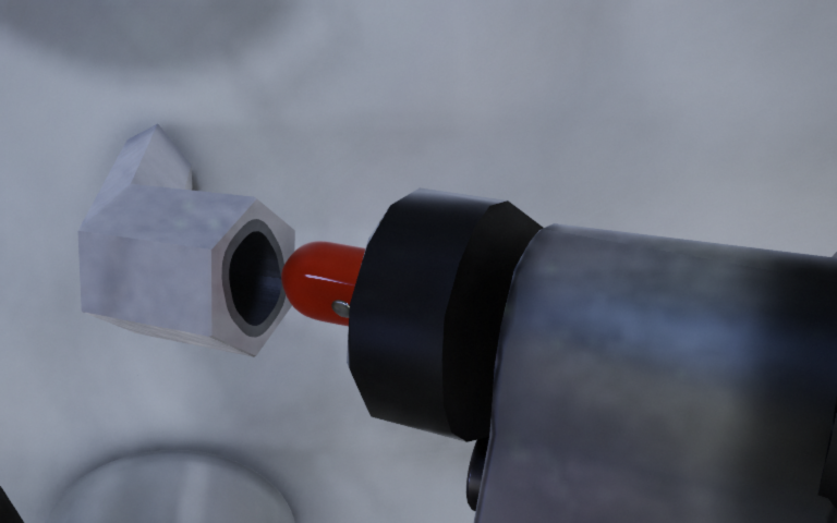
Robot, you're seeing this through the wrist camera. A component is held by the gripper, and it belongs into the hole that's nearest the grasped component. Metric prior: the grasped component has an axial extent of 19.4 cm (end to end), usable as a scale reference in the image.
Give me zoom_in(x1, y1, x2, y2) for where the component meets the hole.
zoom_in(200, 170, 430, 400)
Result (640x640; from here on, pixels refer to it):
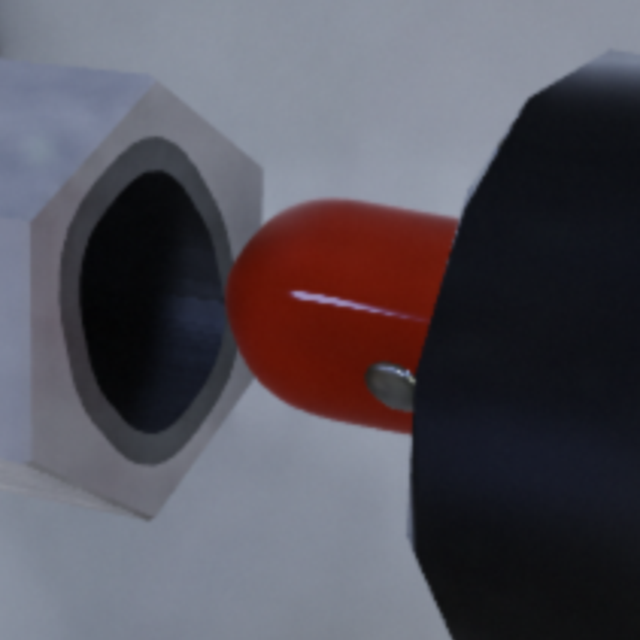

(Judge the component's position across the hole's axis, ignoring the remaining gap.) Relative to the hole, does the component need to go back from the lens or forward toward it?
Forward toward the lens, 3.4 mm.
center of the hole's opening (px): (156, 303)
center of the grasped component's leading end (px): (241, 293)
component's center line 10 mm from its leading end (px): (354, 312)
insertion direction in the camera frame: [-0.92, -0.12, 0.38]
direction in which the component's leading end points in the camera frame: [-0.92, -0.14, 0.37]
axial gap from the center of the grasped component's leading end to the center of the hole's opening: 5.2 mm
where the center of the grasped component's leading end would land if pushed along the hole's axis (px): (184, 285)
